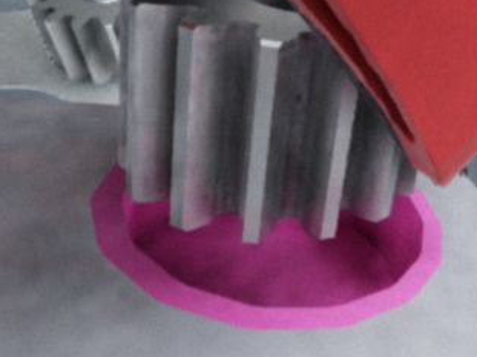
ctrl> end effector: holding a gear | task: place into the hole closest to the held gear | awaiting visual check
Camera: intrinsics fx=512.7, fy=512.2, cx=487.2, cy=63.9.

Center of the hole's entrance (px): [291, 202]
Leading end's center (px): [284, 157]
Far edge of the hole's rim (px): [307, 140]
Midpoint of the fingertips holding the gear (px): [318, 114]
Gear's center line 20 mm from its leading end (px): [298, 36]
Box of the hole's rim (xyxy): [121, 134, 422, 307]
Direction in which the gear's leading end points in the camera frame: [-0.22, 0.93, 0.29]
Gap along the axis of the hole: 0.0081 m
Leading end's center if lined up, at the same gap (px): [304, 159]
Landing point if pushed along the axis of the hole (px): [271, 201]
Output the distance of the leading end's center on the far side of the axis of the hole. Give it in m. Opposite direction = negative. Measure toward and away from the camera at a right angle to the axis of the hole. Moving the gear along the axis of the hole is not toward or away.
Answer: -0.0005
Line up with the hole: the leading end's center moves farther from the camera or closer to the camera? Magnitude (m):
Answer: Farther, 0.0005 m
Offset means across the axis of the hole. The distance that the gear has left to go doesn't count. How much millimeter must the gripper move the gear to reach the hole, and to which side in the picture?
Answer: 2.9 mm to the right
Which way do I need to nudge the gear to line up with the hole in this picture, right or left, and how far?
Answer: Right, 2.9 mm
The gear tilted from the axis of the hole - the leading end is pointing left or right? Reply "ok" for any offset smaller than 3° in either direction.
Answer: Right
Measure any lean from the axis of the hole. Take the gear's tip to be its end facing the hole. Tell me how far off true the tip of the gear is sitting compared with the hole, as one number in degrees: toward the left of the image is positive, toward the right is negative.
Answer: -8.0°
